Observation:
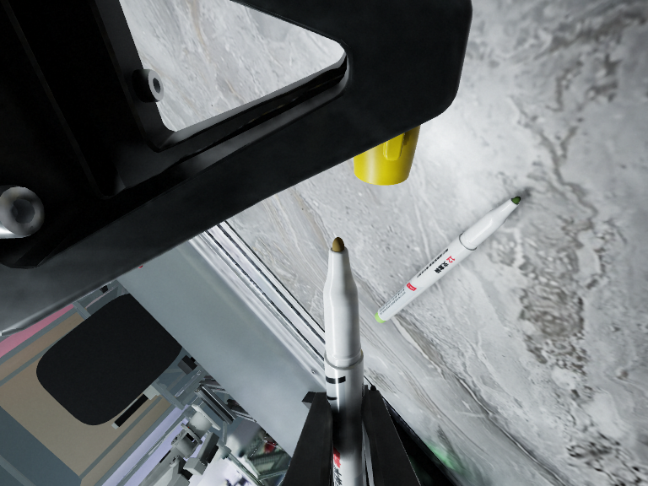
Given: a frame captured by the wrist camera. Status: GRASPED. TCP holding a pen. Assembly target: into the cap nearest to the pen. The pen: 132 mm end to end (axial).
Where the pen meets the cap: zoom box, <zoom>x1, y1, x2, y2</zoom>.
<zoom>180, 60, 460, 340</zoom>
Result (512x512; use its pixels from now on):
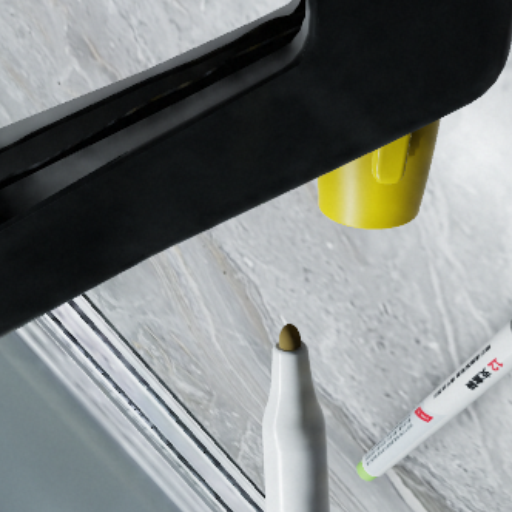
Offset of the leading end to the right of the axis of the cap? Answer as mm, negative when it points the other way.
-8
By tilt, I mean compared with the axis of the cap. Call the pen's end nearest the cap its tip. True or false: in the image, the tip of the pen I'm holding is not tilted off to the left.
False
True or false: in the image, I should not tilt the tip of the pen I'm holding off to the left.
True
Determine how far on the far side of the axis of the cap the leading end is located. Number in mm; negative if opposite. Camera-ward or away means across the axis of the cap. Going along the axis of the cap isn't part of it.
-7
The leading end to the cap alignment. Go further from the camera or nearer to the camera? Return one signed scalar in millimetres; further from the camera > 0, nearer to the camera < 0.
7
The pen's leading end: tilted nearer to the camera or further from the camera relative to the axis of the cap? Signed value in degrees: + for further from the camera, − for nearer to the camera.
13
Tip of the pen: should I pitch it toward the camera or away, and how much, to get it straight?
Toward, 13°
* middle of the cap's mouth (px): [368, 205]
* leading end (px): [289, 324]
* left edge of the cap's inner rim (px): [324, 203]
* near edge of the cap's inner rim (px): [369, 227]
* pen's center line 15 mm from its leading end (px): [294, 433]
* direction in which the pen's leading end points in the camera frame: [-0.06, -0.90, -0.43]
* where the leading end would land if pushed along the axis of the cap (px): [291, 231]
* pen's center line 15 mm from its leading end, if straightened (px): [287, 414]
